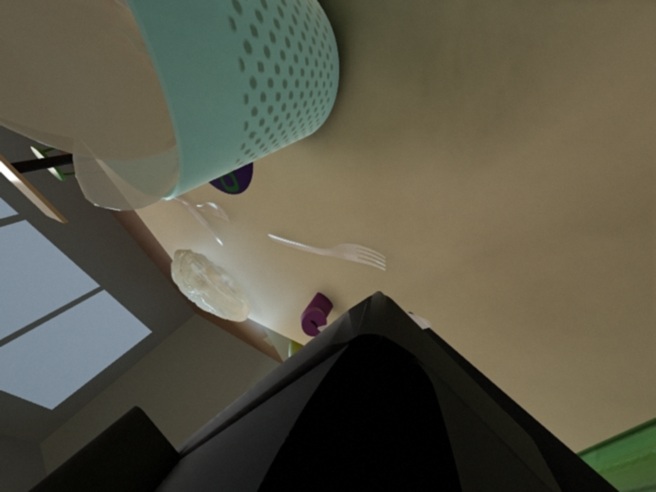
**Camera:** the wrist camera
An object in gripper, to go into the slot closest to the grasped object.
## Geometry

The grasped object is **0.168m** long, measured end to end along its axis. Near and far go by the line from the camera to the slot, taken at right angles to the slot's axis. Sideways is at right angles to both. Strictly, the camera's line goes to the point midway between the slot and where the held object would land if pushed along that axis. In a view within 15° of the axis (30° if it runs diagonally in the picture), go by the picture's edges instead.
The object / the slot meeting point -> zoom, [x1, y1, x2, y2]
[260, 260, 360, 360]
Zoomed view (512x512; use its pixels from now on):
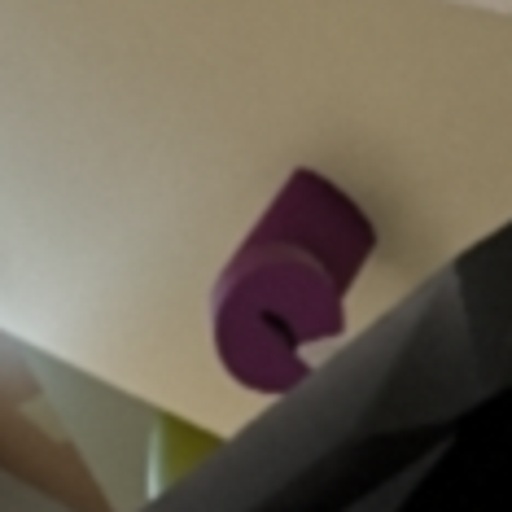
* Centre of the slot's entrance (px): (281, 328)
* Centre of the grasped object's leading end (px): (311, 366)
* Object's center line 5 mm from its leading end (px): (316, 365)
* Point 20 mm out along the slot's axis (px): (294, 362)
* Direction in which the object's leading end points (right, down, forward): [-0.24, 0.42, 0.87]
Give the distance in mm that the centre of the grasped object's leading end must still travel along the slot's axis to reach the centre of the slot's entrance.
Unclear at this size: about 17 to 44 mm. A closer look would settle it.
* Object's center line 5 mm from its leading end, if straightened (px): (315, 375)
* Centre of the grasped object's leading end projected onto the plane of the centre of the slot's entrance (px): (294, 327)
